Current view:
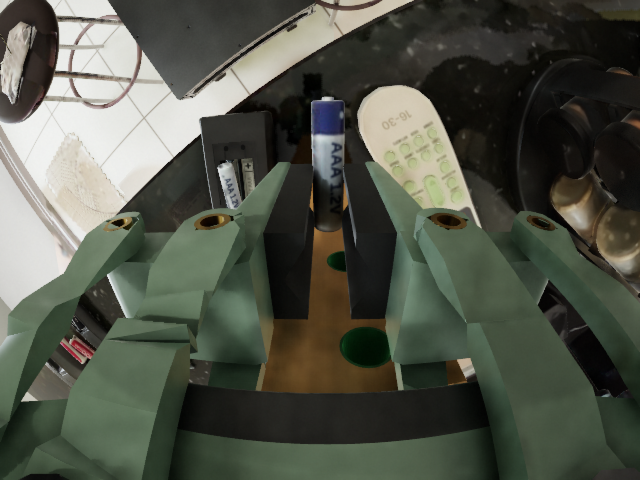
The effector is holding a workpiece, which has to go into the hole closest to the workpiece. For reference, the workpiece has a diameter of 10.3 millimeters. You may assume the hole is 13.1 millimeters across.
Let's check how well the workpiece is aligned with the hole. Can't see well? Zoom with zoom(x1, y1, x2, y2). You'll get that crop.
zoom(220, 100, 400, 280)
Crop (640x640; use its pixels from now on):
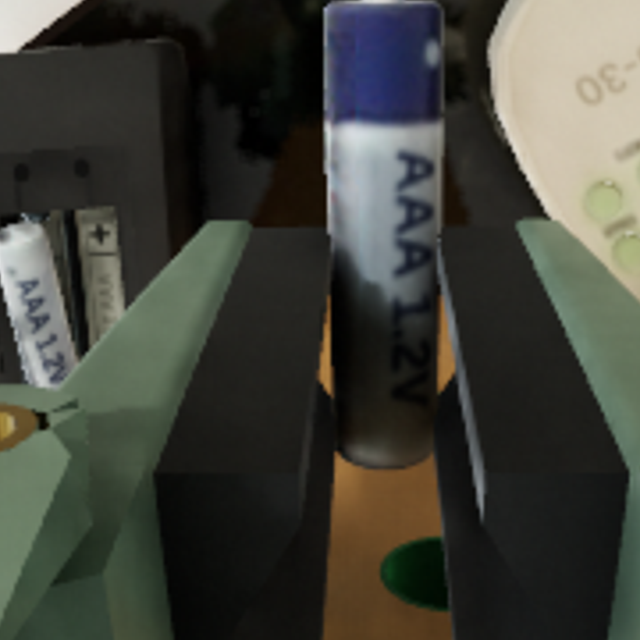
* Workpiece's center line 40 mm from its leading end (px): (384, 39)
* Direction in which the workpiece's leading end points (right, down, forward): [0.01, 0.87, 0.49]
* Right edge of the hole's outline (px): (513, 573)
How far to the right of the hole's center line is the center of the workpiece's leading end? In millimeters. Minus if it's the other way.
-6.9
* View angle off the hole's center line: 57.2°
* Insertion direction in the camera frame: [0.01, 0.87, 0.48]
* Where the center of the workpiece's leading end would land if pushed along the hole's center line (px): (384, 559)
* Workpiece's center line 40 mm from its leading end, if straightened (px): (386, 39)
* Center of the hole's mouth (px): (450, 571)
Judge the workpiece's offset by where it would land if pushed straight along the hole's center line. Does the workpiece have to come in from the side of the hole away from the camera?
Yes
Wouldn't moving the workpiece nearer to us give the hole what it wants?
Yes
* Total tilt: 0.3°
